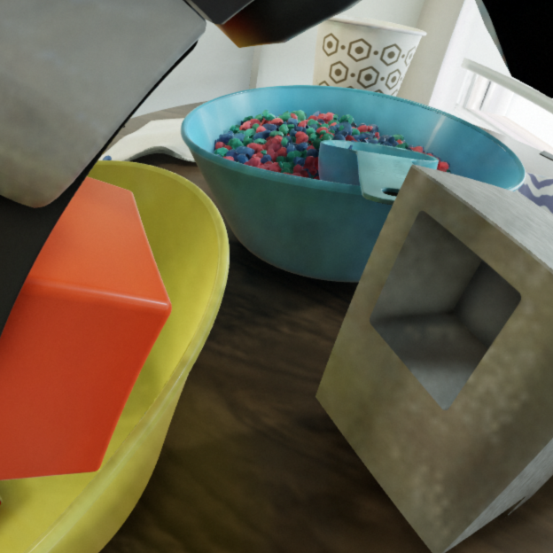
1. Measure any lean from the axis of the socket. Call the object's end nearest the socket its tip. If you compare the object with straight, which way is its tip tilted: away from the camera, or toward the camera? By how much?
Away from the camera, 17 degrees
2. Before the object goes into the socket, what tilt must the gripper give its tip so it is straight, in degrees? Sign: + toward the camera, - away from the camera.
+17°
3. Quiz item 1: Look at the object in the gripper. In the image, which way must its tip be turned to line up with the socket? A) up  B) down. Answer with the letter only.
A
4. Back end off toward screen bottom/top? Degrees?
Toward screen top, 16°
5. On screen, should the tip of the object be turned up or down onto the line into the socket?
up
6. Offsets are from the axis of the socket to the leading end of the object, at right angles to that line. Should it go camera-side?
Yes.
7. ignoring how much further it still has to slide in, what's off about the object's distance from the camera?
it's too far
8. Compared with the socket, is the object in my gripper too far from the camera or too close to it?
It's too far from the camera.
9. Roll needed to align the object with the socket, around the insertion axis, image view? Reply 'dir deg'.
ccw 4
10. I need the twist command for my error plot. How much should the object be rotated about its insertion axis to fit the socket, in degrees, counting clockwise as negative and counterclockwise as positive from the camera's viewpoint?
4°
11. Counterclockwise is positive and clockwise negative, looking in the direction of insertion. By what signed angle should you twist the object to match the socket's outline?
+4°
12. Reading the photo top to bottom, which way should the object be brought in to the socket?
Toward the bottom
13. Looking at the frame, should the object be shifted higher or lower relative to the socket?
Lower
